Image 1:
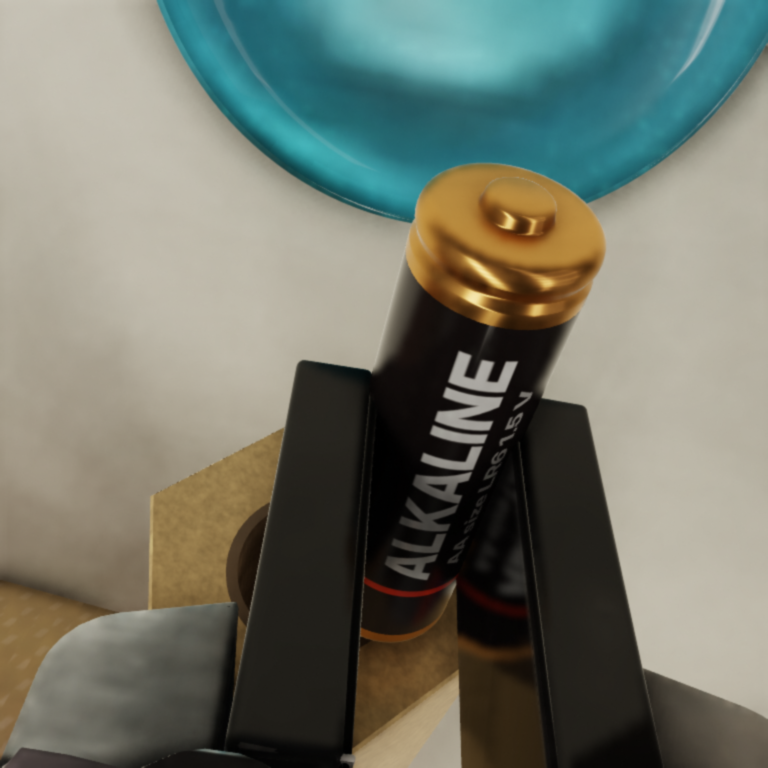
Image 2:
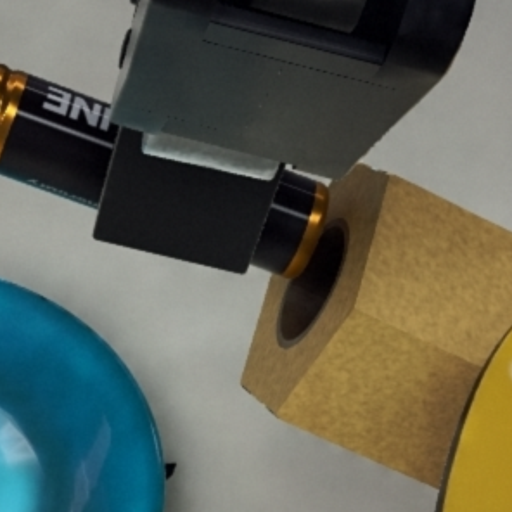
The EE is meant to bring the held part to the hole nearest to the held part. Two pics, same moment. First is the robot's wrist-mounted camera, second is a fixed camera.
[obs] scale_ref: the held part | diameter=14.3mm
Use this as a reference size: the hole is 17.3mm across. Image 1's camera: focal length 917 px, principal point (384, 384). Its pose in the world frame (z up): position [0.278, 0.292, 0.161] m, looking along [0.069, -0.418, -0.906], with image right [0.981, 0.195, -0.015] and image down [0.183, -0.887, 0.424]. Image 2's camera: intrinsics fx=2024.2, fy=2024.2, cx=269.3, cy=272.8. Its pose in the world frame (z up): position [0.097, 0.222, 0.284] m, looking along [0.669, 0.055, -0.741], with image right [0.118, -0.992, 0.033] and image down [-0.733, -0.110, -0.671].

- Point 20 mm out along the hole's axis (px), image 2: (182, 222)
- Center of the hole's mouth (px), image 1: (316, 570)
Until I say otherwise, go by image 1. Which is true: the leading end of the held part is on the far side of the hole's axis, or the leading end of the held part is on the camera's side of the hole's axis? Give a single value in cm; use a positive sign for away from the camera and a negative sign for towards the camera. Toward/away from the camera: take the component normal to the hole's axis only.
-0.03
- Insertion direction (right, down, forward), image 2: [0.87, 0.40, 0.29]
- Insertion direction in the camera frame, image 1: [-0.17, 0.60, 0.79]
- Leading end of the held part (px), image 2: (312, 233)
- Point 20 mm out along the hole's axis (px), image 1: (339, 475)
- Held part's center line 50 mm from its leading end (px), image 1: (520, 197)
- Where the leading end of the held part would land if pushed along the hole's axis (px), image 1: (380, 593)
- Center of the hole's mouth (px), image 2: (312, 282)
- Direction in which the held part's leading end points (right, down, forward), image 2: [0.92, 0.33, 0.18]
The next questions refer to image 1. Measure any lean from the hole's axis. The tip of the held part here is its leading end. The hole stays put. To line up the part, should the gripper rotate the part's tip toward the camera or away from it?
Rotate the tip 8.0° away from the camera.
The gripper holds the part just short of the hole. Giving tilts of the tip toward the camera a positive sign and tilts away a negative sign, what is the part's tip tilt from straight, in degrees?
+8.0°
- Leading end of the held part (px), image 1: (382, 586)
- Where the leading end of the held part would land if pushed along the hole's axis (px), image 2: (322, 238)
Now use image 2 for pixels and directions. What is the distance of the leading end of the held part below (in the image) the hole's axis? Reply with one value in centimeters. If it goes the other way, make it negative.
-0.61
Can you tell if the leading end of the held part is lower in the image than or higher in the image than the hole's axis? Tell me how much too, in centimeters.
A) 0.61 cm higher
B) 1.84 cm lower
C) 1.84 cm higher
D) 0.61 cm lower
A
